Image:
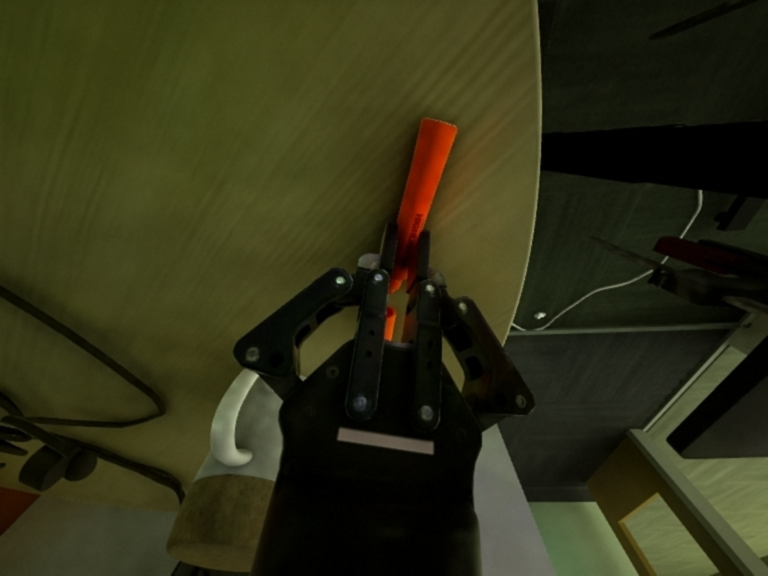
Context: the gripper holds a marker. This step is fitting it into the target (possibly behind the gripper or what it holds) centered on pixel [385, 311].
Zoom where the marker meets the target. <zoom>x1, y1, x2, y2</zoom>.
<zoom>350, 240, 450, 340</zoom>
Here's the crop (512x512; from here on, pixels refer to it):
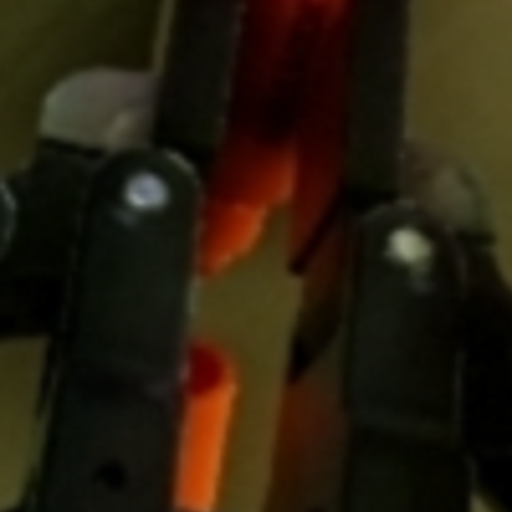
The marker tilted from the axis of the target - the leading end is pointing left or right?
left
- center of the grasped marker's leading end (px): (198, 282)
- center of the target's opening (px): (183, 367)
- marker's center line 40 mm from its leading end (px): (274, 28)
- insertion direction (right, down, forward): [-0.12, 0.85, 0.52]
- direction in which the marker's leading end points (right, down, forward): [-0.23, 0.81, 0.53]
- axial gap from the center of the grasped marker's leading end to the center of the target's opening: 14.5 mm
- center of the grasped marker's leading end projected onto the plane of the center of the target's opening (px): (186, 362)
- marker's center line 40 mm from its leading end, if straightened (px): (238, 19)
